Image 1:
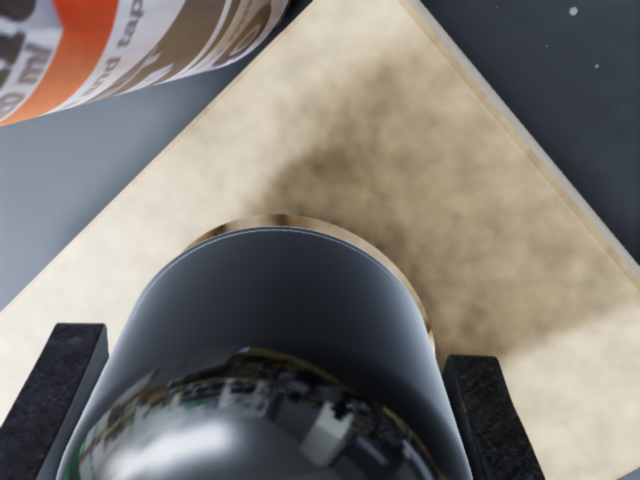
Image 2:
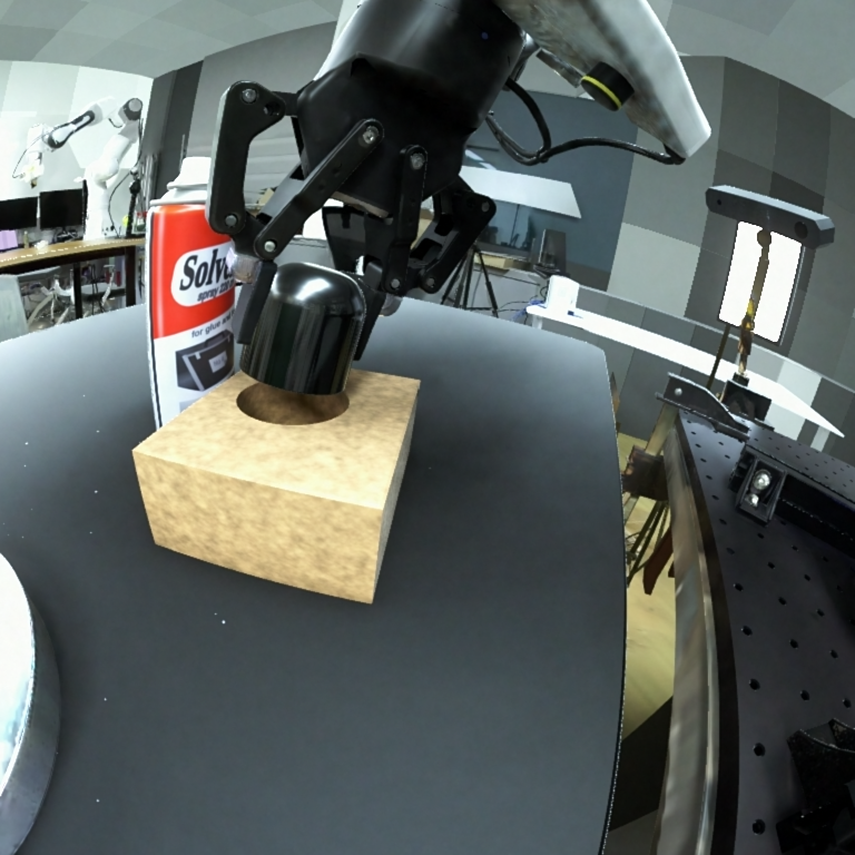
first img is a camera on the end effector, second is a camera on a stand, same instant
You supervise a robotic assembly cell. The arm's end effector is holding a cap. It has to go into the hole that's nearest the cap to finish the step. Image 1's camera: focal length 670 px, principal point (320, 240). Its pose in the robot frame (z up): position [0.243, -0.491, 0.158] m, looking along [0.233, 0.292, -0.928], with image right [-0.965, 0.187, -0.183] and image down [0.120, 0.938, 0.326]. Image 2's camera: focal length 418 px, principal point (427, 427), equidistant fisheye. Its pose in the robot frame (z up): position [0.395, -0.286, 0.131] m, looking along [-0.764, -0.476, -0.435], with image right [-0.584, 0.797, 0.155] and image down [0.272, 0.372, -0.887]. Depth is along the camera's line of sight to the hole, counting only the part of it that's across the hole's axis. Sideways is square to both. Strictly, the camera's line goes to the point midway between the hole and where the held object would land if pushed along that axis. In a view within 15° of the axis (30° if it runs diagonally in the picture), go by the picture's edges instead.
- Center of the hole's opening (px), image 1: (287, 353)
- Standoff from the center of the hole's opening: 12 mm
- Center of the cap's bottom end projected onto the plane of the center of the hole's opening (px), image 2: (291, 396)
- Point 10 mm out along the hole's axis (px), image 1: (274, 380)
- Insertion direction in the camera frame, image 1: [0.18, -0.33, 0.93]
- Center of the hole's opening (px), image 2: (292, 399)
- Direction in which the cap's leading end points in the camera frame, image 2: [-0.32, 0.90, 0.30]

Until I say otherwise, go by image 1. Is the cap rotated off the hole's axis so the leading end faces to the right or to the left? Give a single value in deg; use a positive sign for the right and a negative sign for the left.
-12

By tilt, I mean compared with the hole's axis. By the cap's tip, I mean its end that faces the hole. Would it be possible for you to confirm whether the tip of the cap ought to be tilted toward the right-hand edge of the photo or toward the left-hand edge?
It ought to be tilted toward the right-hand edge.
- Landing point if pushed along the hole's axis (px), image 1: (291, 339)

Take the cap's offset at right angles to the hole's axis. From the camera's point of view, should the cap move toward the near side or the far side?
Toward the far side.
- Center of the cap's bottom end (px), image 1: (276, 370)
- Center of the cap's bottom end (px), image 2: (292, 374)
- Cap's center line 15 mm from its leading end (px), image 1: (273, 423)
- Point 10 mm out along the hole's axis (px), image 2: (293, 379)
